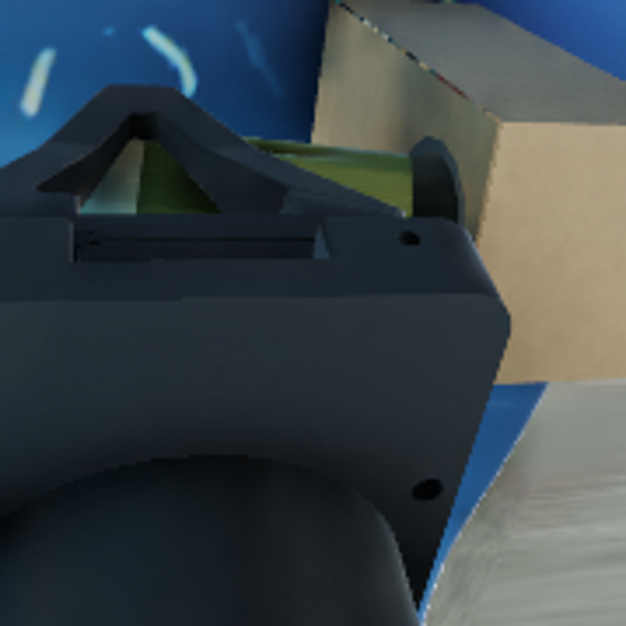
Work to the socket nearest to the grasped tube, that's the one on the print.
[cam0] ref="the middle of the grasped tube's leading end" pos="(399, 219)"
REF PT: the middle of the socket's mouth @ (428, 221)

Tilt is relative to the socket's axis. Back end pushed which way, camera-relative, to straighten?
Toward the camera.
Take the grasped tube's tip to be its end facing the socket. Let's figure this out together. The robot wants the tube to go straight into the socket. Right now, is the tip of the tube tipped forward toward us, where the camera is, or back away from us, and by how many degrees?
Forward toward us, 12.7 degrees.
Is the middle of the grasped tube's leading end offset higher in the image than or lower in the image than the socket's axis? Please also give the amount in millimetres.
higher, 0.3 mm
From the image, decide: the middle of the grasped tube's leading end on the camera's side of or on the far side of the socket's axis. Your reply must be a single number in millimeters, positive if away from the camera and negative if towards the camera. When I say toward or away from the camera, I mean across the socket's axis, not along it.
6.9
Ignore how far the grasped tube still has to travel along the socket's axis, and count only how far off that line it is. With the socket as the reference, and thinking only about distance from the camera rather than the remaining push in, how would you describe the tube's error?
Further from the camera than the target
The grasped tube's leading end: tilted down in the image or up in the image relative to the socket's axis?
down
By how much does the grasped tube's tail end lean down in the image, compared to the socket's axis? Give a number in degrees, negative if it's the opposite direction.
-5.6
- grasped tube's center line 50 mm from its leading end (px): (143, 193)
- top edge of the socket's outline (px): (427, 148)
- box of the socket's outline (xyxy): [400, 150, 459, 293]
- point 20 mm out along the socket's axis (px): (328, 221)
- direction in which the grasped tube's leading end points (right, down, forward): [0.99, 0.10, 0.05]
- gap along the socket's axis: 3.1 mm
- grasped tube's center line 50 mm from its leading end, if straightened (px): (144, 219)
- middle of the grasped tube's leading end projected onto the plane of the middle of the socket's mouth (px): (413, 219)
